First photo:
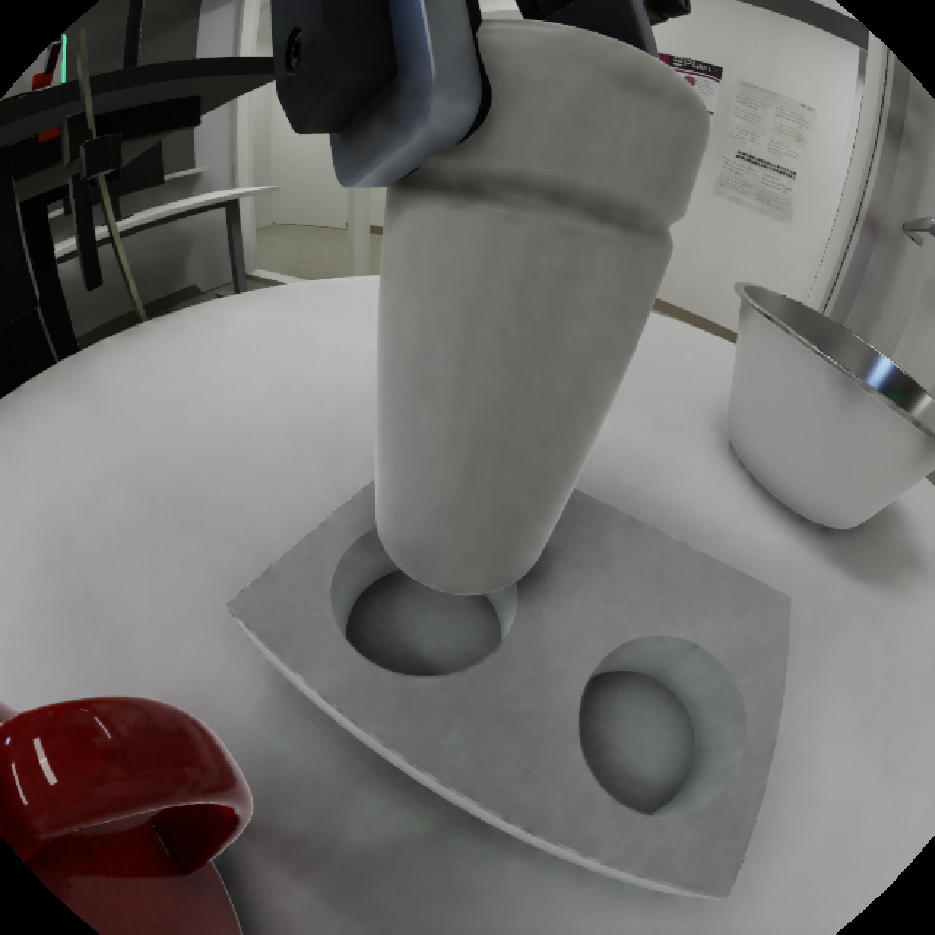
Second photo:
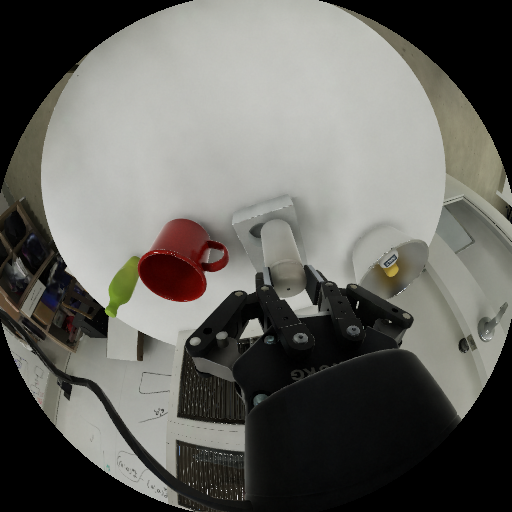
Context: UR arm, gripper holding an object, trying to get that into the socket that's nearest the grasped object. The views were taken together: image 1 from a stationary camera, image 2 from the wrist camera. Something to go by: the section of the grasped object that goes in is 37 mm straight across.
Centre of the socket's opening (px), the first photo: x=424, y=587
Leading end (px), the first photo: x=460, y=525
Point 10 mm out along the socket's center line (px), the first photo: x=424, y=559
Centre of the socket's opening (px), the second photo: x=263, y=235
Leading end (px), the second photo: x=275, y=230
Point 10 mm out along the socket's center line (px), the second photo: x=263, y=240
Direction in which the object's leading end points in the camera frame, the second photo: [-0.06, -0.71, 0.70]
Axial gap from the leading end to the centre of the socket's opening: 0.002 m
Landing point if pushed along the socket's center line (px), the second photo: x=275, y=230
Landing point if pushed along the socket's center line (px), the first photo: x=460, y=530
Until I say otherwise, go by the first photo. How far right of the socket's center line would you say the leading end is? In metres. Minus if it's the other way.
0.007
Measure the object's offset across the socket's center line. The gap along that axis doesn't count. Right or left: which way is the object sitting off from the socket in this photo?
right
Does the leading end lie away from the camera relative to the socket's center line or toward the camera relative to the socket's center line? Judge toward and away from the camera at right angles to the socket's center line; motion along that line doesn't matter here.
Away
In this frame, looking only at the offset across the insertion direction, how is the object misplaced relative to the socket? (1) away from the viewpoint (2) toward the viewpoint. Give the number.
1
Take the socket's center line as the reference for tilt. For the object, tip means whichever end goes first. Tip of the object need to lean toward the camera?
Yes
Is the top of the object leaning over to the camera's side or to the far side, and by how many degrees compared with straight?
To the camera's side, 2 degrees.
